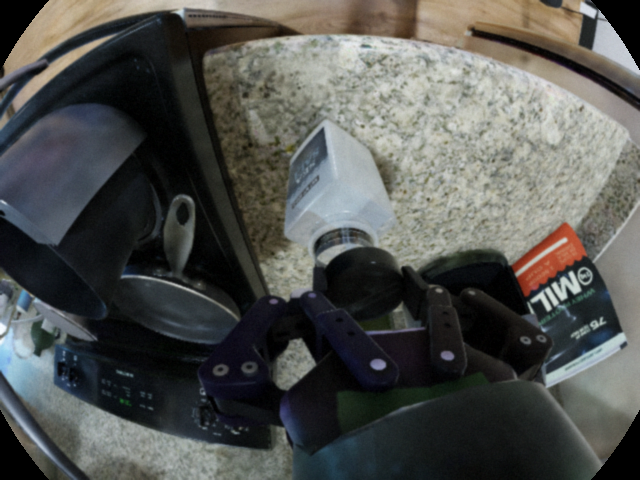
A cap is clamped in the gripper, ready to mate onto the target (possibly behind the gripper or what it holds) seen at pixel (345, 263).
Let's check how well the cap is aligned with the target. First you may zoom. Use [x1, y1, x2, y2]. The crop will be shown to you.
[240, 160, 410, 330]
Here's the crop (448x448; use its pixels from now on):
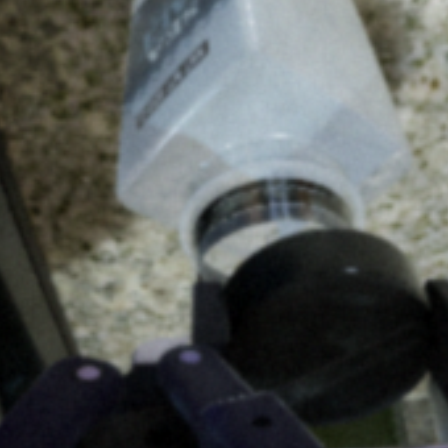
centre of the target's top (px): (278, 273)
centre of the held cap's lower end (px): (321, 309)
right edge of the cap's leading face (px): (421, 291)
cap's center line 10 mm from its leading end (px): (326, 336)
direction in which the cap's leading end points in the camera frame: [-0.01, -0.58, 0.82]
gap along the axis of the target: 15.6 mm
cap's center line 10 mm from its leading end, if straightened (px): (326, 341)
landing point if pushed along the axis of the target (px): (313, 262)
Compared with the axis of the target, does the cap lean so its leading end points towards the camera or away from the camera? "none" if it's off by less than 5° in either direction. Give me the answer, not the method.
away
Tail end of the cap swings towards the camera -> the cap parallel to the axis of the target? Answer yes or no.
no
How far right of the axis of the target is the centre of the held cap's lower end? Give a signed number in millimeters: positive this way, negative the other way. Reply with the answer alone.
10.1
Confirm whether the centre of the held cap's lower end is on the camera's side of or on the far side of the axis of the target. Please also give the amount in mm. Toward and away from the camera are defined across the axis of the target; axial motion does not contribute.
2.7 mm to the camera's side
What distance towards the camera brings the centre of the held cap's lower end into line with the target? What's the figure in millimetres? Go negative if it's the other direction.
-2.7
